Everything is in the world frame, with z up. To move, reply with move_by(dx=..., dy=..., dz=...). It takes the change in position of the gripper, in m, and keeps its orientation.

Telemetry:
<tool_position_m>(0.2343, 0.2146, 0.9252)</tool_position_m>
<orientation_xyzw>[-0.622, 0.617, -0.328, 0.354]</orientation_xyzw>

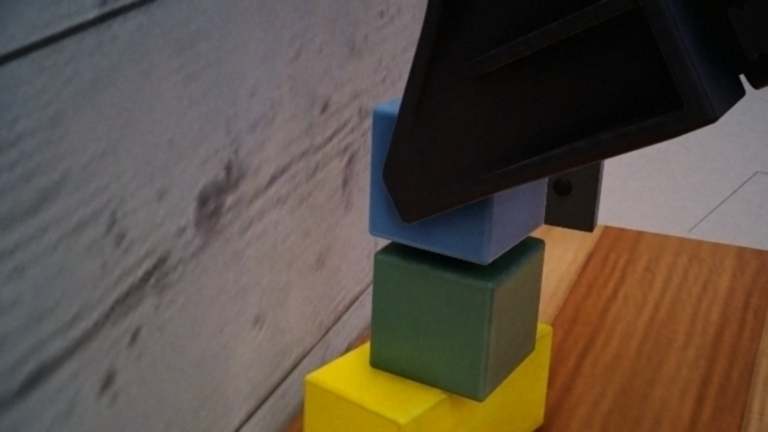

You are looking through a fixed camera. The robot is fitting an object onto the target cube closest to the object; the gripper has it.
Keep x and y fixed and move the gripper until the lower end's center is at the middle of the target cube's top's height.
move_by(dx=0.0000, dy=0.0000, dz=-0.0037)

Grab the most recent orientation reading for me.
[-0.622, 0.617, -0.328, 0.354]

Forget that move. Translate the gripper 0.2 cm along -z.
move_by(dx=0.0000, dy=0.0000, dz=-0.0020)
